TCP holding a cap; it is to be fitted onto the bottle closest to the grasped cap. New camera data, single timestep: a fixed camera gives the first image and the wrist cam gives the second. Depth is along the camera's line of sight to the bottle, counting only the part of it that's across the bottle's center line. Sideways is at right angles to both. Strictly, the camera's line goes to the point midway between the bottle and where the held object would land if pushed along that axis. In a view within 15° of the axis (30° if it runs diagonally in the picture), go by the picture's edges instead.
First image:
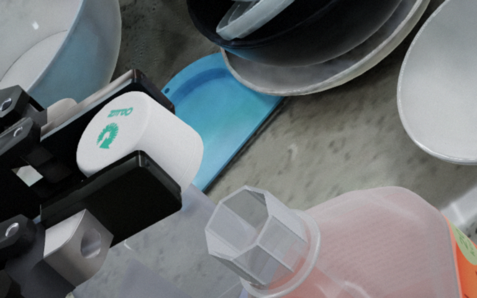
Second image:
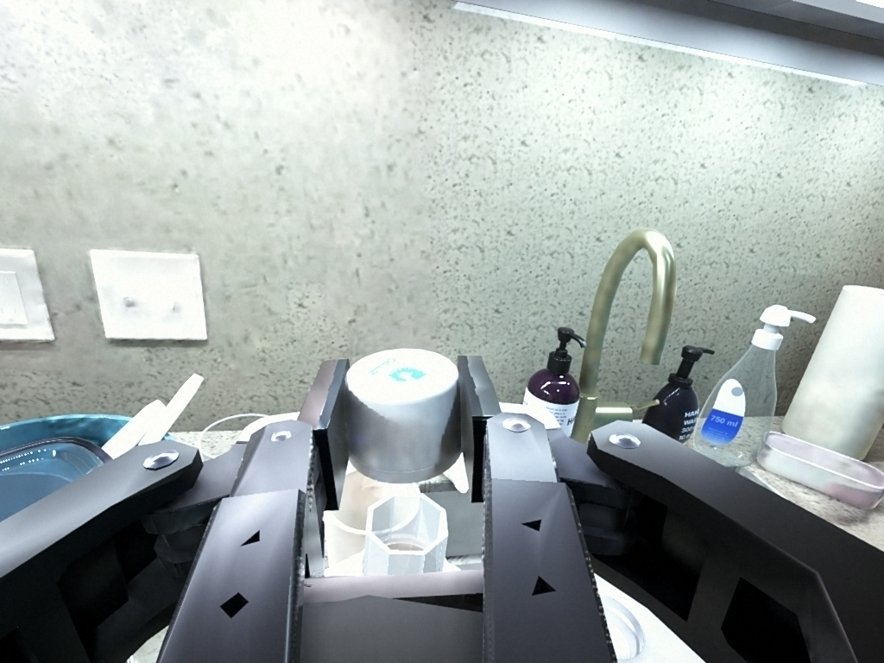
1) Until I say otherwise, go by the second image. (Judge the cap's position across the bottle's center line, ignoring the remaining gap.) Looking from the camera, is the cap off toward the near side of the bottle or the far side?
Near side
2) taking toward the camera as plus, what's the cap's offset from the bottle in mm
+4 mm
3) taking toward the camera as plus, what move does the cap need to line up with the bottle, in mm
-4 mm
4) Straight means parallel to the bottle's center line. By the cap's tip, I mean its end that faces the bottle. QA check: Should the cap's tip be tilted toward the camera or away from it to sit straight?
The tip should be tilted 1.6° toward the camera.
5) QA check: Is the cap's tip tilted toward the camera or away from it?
The tip is tilted 1.6° away from the camera.
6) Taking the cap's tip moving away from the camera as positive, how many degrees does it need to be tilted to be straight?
-1.6°
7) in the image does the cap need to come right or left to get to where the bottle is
right
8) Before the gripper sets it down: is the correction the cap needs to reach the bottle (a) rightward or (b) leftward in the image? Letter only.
a
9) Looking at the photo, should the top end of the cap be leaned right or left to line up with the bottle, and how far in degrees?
Right, 6.4°
